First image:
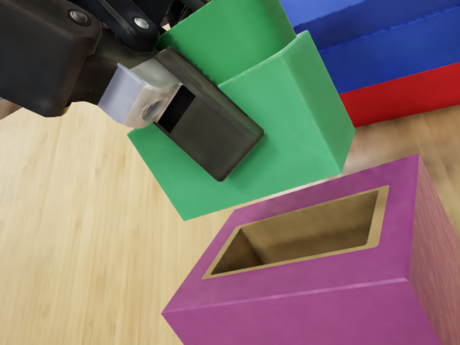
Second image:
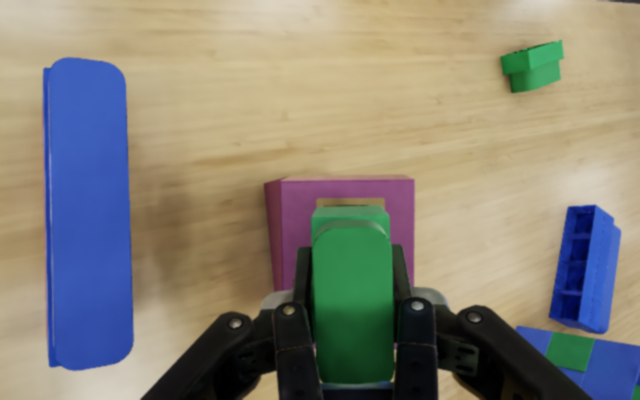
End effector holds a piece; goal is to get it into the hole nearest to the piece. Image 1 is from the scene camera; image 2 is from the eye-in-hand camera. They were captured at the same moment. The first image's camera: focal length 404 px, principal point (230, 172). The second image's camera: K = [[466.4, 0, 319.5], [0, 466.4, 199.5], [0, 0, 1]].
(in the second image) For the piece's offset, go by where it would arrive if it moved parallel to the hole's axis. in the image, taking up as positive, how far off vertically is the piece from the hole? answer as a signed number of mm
+2.9 mm
